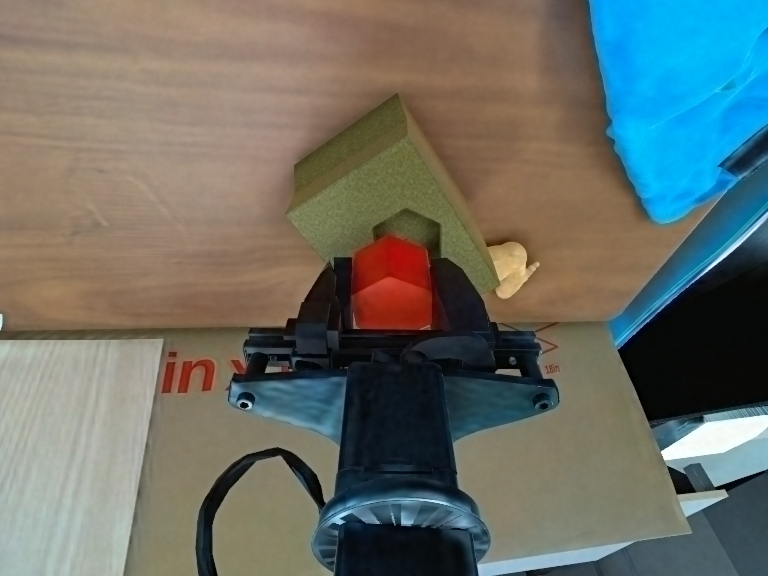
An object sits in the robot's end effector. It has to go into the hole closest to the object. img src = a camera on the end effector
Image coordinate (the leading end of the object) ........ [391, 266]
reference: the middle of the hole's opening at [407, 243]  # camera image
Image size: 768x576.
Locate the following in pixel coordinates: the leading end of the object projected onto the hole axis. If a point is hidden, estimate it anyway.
[408, 266]
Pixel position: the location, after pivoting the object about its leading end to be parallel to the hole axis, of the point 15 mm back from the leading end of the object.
[390, 286]
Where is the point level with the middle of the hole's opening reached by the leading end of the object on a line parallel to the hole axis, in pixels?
[392, 243]
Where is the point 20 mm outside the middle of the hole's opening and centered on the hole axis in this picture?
[408, 265]
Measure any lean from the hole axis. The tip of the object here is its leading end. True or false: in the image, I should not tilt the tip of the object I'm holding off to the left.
True
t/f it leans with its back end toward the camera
false
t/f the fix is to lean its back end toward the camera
true
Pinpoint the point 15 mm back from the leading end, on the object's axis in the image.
[391, 290]
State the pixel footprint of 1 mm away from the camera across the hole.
1.9
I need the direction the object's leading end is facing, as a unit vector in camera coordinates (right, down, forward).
[0.00, -0.68, 0.74]
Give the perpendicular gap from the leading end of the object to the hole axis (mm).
7.2
